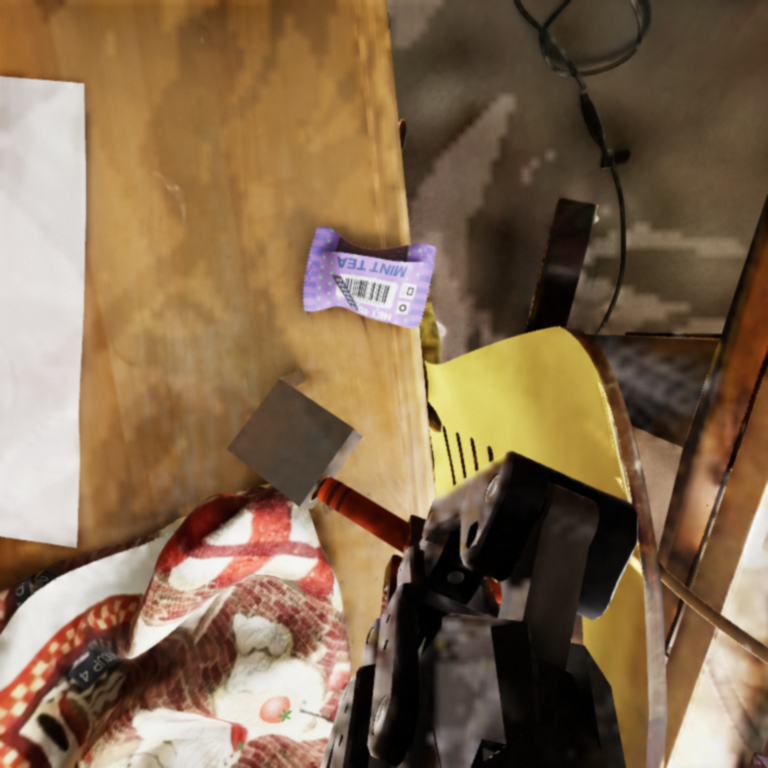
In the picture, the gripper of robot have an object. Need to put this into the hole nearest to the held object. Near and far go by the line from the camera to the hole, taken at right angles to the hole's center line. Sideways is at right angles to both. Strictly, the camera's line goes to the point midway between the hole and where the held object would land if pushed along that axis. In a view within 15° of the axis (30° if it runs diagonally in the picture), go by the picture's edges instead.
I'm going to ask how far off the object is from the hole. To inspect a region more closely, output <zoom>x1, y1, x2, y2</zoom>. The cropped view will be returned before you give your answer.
<zoom>290, 430, 420, 560</zoom>
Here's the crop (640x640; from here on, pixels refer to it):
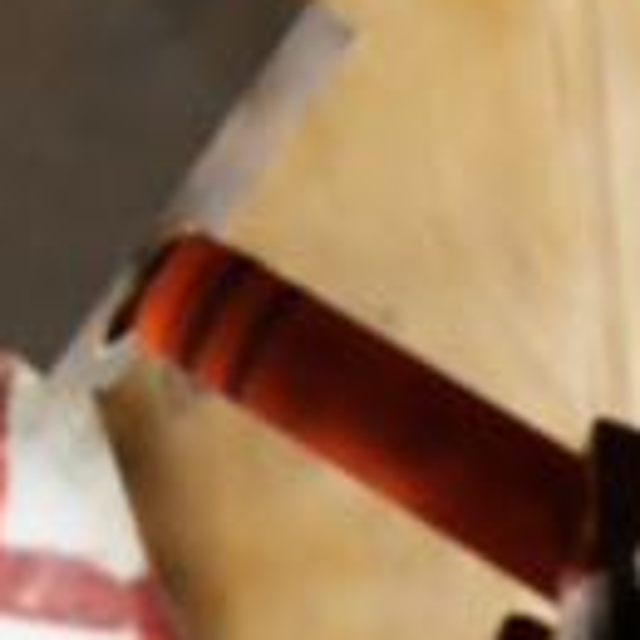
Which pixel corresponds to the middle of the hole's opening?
(146, 289)
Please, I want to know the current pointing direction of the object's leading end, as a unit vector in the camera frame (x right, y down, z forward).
[-0.85, -0.41, 0.34]
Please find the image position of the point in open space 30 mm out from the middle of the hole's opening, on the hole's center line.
(395, 480)
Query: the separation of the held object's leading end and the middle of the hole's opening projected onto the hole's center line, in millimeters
3
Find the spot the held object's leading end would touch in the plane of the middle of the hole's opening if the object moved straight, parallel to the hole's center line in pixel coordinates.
(141, 263)
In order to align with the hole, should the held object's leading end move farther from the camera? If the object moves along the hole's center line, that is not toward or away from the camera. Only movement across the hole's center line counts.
Yes
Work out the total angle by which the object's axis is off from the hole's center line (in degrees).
5
